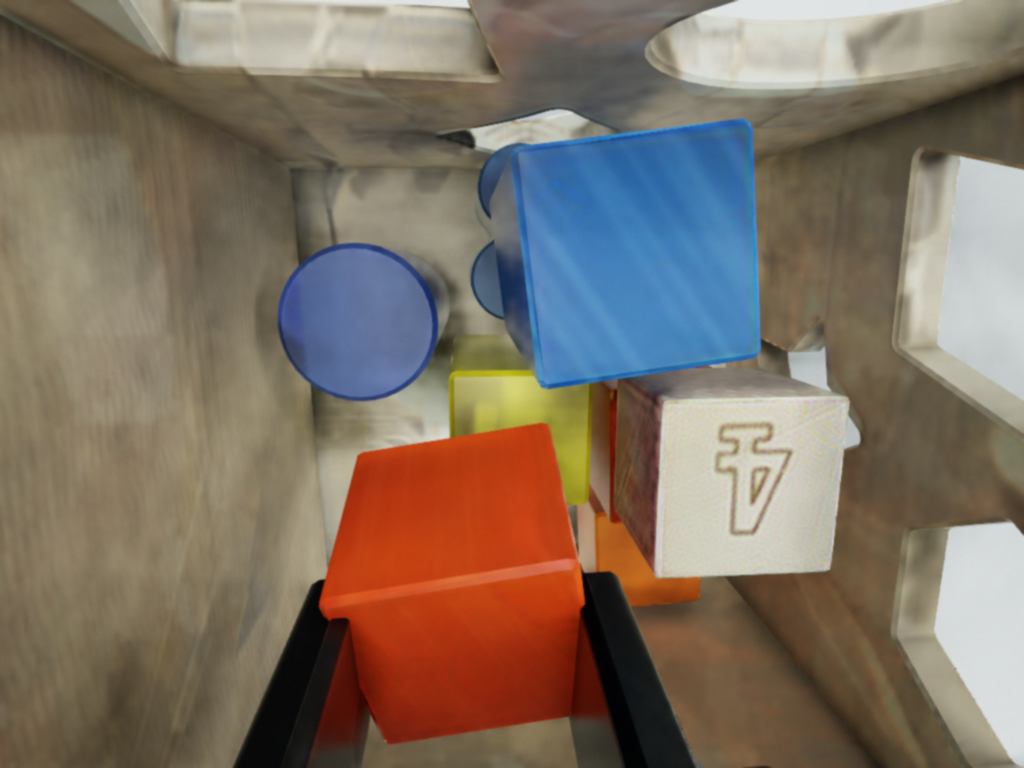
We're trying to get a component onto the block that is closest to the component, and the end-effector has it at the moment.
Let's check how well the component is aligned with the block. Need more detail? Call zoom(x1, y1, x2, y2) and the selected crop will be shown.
zoom(110, 230, 630, 750)
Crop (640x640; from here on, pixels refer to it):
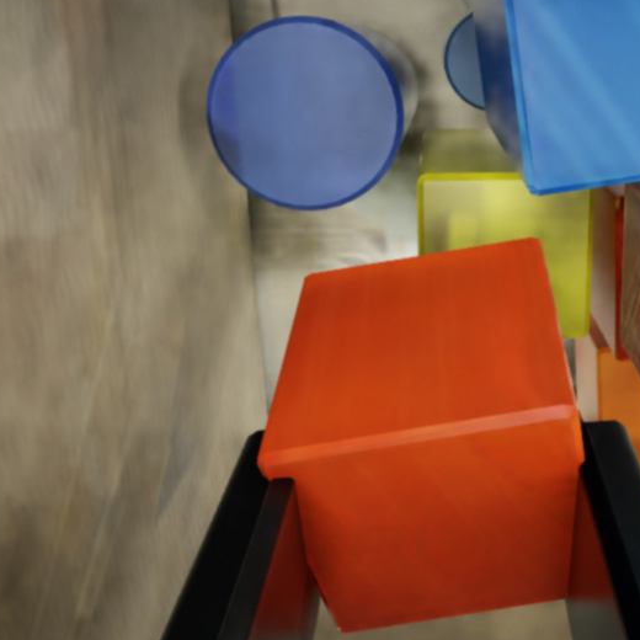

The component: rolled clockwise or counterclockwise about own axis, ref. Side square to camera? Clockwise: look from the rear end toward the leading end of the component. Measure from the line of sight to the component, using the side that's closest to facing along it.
Counterclockwise

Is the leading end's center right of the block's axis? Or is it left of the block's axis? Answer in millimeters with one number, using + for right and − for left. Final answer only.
-11

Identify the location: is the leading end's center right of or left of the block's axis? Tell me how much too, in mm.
11 mm left

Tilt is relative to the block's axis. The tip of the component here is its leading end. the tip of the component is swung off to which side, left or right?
right

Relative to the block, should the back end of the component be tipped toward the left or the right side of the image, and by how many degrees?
Toward the right side, 3 degrees

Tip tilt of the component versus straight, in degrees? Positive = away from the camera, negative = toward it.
-18°

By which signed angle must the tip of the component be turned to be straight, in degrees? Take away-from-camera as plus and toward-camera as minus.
+18°

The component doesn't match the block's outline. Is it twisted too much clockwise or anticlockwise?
anticlockwise

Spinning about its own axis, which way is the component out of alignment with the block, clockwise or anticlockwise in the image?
It's out anticlockwise.

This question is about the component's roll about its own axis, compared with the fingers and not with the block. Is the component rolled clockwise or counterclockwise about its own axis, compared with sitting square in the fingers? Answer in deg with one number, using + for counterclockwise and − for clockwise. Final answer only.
10

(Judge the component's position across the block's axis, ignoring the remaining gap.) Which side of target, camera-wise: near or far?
Far.

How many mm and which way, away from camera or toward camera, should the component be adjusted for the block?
2 mm toward the camera.
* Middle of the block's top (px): (506,260)
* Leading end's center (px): (443,341)
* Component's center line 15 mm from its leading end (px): (443,434)
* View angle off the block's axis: 18 degrees
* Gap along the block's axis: 23 mm
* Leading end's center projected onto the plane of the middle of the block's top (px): (441,282)
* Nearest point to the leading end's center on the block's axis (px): (523,314)
